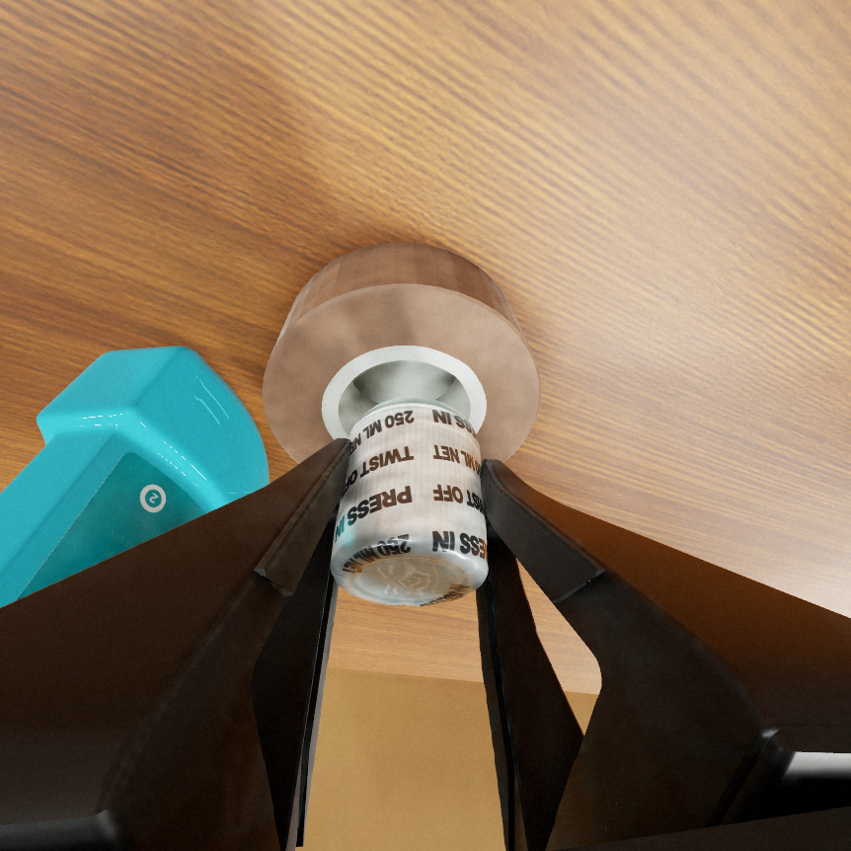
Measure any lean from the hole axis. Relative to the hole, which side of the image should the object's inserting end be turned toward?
Left
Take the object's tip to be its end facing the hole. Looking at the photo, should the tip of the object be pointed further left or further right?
It should be pointed further left.
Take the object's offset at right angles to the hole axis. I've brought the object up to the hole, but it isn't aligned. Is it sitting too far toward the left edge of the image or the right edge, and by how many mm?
The right edge, 2.1 mm
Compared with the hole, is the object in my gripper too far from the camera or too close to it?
It's too far from the camera.
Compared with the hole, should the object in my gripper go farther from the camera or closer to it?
It should go closer to the camera.
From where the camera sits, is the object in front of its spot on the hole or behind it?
behind
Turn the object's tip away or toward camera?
away
